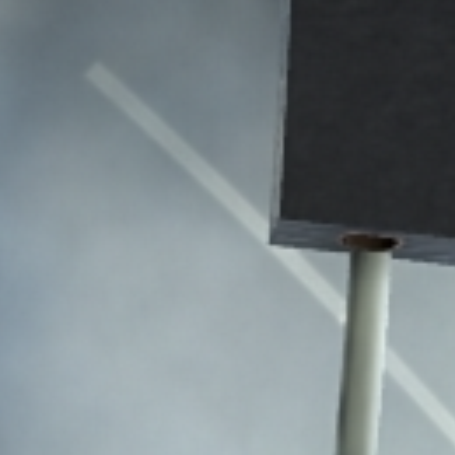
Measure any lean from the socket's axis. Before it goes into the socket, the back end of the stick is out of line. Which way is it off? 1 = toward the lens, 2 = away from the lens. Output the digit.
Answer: 2
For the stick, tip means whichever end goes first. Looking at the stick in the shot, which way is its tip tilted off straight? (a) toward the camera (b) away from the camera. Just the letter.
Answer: a
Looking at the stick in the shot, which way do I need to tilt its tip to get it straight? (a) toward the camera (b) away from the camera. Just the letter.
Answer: b
